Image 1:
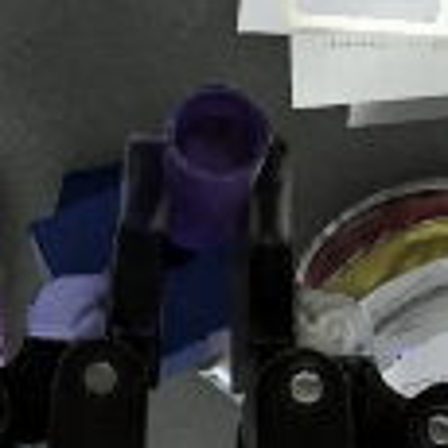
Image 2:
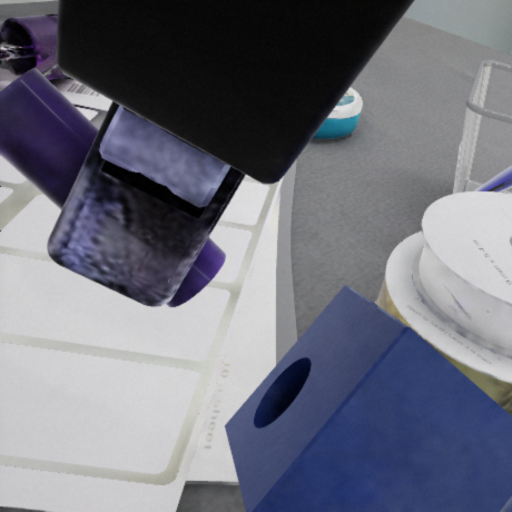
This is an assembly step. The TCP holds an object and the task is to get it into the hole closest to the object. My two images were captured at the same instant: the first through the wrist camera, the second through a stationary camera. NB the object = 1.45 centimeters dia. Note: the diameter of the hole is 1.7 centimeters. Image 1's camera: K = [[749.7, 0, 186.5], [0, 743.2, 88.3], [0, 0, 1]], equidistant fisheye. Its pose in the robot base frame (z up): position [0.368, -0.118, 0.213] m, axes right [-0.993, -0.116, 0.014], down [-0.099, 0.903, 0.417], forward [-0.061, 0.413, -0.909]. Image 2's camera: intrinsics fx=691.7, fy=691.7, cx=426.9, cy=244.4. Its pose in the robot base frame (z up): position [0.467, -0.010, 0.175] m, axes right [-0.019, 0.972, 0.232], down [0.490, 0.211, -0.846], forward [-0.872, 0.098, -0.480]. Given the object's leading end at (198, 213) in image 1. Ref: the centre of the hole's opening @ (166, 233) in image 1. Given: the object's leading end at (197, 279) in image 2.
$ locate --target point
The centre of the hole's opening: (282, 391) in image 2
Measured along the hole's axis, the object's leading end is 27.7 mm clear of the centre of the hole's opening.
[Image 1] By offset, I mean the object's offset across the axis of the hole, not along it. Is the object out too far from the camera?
No
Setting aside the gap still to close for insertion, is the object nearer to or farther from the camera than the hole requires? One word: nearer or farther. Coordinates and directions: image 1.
nearer
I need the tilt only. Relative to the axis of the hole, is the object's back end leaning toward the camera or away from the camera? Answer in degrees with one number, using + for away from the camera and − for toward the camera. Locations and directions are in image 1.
-8
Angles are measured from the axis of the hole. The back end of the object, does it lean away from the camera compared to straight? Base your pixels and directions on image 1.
No
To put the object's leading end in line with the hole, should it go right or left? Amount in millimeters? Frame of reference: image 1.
Left, 5 mm
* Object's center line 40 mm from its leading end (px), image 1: (215, 144)
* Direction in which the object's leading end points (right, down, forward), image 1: [-0.05, 0.40, 0.91]
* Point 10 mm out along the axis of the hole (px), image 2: (244, 363)
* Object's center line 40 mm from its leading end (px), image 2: (26, 119)
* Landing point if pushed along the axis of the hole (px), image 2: (304, 363)
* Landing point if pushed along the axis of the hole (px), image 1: (183, 259)
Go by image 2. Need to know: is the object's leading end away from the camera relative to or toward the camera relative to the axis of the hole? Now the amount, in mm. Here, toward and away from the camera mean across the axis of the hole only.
0 mm
